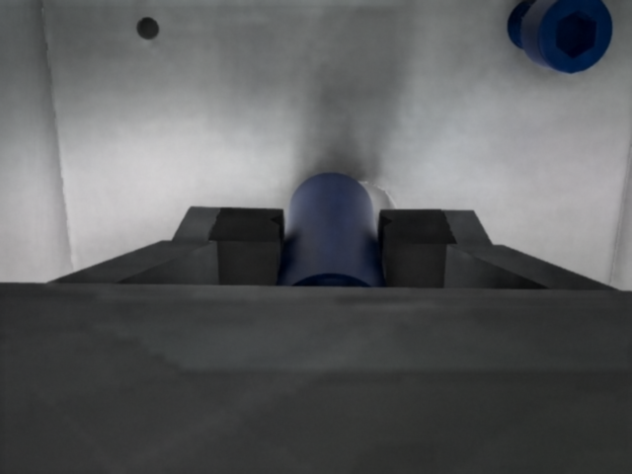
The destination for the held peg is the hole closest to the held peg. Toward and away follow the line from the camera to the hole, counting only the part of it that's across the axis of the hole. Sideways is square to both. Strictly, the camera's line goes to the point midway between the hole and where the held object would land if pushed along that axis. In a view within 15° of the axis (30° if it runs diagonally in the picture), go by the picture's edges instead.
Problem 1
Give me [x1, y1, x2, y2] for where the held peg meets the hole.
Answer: [200, 70, 450, 320]
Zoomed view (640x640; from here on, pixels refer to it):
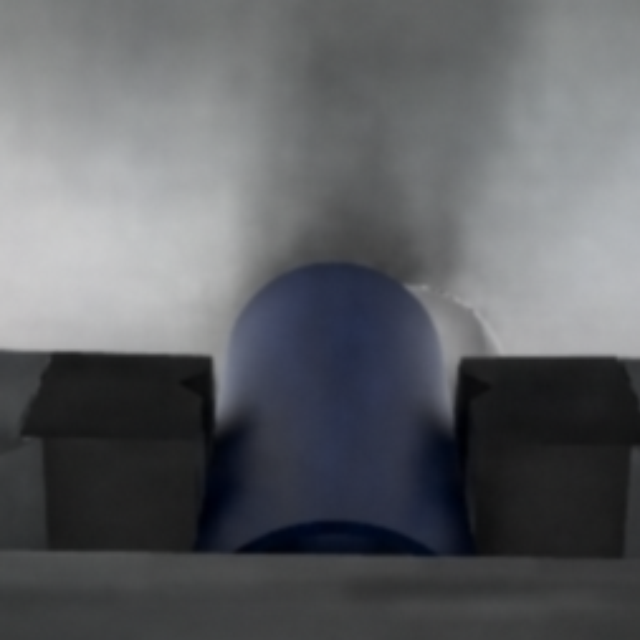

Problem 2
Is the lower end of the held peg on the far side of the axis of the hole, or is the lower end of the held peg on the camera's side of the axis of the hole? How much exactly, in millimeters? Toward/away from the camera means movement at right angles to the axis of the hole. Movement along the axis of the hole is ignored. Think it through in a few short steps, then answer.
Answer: Leading end at [334, 365], hole at [396, 394]
Gap along the axis ≈ 3.8 mm
Pushed straight in, it lands at [327, 350]
Its miss has a component of 69.0 px towards the camera
Scale that way ≈ 12.29 px/mm
Offset = 69.0 / 12.29 = 5.6 mm
Answer: Camera's side, 5.6 mm

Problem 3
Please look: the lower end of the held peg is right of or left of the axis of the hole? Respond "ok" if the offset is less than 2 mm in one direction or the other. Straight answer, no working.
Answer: Left

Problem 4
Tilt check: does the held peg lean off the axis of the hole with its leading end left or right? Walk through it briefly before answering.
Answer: Leading end at [334, 365]
30 mm back along its center line: [334, 523]
If it were straight, that would be at [400, 519]
The difference has a component of 61.3 px left
At about 16.87 px/mm, that's 61.3 / 16.87 = 3.6 mm
Its rear end leans asin(3.6 / 30) = 7° that way, so its leading end points right
Answer: Right

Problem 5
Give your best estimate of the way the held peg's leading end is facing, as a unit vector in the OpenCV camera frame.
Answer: [0.02, -0.34, 0.94]

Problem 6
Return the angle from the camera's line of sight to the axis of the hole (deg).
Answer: 21 degrees
